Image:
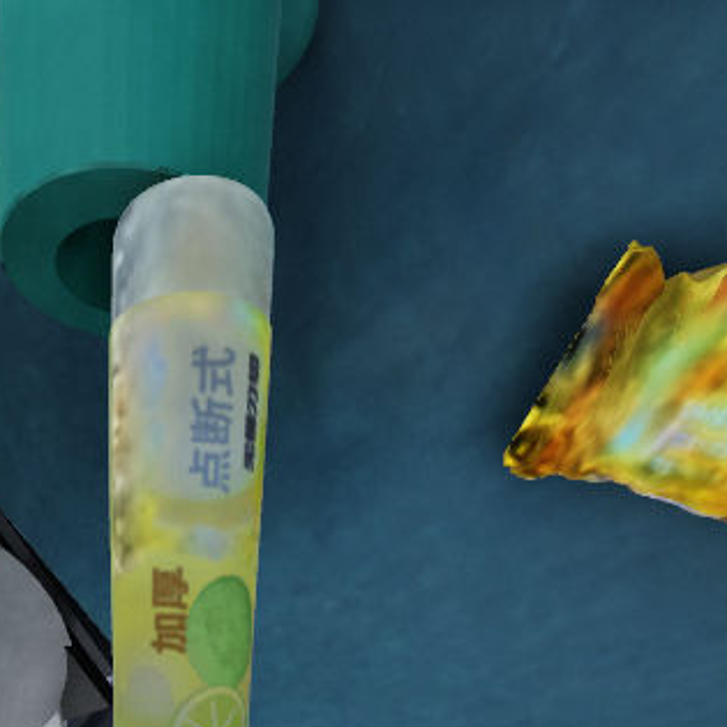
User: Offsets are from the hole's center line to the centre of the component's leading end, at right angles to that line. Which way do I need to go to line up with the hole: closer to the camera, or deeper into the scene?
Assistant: Deeper into the scene.
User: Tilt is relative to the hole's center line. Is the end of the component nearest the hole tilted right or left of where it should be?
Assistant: left
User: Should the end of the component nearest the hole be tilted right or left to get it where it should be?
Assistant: right
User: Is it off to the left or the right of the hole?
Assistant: right
